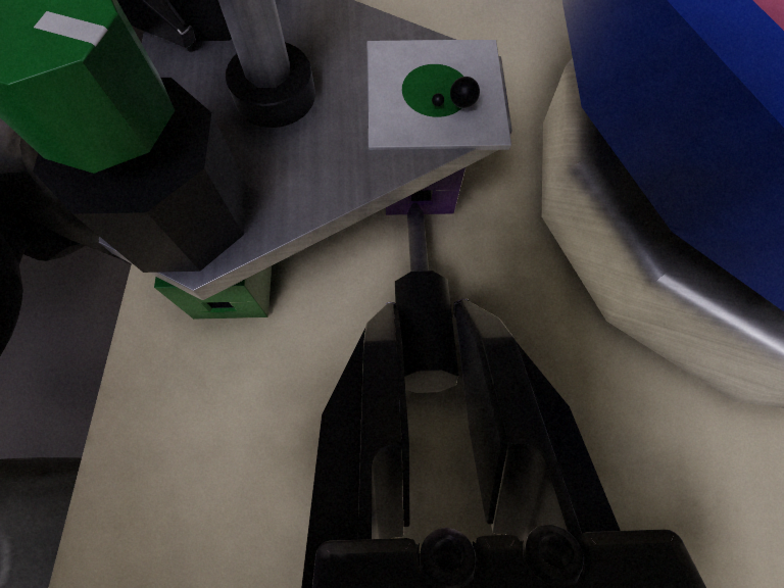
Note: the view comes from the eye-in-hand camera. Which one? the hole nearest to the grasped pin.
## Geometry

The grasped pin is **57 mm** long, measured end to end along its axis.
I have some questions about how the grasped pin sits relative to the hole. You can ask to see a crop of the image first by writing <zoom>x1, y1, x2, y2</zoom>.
<zoom>360, 150, 500, 290</zoom>
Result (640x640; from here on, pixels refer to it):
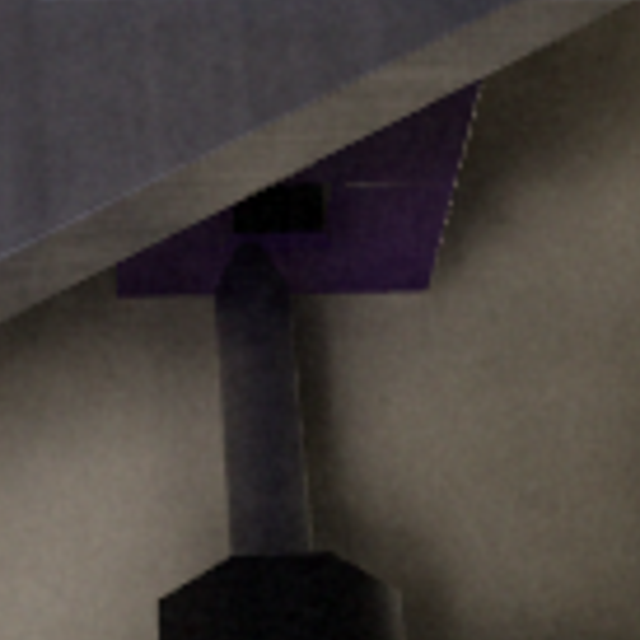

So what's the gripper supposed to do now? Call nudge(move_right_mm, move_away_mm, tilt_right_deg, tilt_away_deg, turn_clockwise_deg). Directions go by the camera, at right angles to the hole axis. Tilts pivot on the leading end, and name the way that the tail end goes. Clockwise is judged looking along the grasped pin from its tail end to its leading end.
nudge(2.3, -2.2, -1, 11, 0)

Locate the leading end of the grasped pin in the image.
(247, 249)

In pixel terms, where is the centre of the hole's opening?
(281, 215)

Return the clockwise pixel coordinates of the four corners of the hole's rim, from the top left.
(235, 189), (331, 186), (325, 239), (233, 242)

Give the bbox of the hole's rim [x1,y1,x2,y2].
[233, 186, 331, 242]

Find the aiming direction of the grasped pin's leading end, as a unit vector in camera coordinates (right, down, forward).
[-0.03, -0.84, 0.54]

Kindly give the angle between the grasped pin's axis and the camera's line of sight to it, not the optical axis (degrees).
47.1°

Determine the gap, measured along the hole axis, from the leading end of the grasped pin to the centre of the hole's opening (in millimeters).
1 mm

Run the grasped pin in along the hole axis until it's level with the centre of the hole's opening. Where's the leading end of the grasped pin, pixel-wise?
(247, 235)

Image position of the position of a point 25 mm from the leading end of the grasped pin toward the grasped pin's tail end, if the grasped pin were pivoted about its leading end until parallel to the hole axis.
(263, 598)
